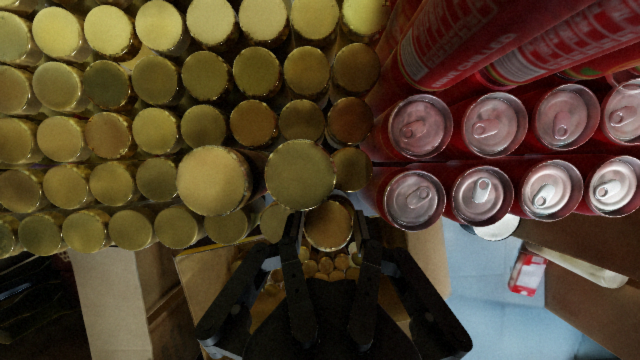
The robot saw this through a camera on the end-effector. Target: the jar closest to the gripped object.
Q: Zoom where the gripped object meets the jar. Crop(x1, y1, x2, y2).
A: crop(280, 160, 390, 270)
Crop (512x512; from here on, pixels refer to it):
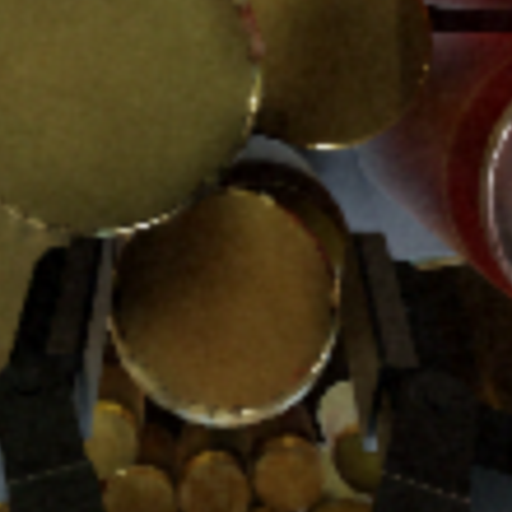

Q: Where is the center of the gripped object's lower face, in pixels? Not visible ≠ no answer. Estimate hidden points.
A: (223, 304)

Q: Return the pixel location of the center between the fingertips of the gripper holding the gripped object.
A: (227, 272)

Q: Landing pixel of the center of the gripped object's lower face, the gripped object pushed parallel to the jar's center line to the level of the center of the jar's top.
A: (220, 286)

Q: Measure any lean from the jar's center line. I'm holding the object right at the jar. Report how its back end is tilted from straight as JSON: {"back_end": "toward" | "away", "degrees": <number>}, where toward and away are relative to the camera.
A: {"back_end": "toward", "degrees": 30}

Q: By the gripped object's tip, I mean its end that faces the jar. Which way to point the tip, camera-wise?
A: Toward the camera.

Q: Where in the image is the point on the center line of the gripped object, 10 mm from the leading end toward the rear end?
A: (224, 295)

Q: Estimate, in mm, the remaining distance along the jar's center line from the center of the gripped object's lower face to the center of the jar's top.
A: Can't tell exactly from this far: about 7 to 29 mm. A closer look would settle it.

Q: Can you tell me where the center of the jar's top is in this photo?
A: (264, 280)

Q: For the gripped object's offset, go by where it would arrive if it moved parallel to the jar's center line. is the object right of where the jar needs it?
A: no

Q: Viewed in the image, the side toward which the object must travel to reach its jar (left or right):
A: Right

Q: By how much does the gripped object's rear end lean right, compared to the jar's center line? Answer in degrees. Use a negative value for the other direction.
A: 6

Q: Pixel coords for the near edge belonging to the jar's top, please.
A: (246, 193)

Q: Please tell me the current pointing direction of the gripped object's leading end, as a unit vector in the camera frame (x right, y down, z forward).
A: [0.00, 0.42, 0.91]
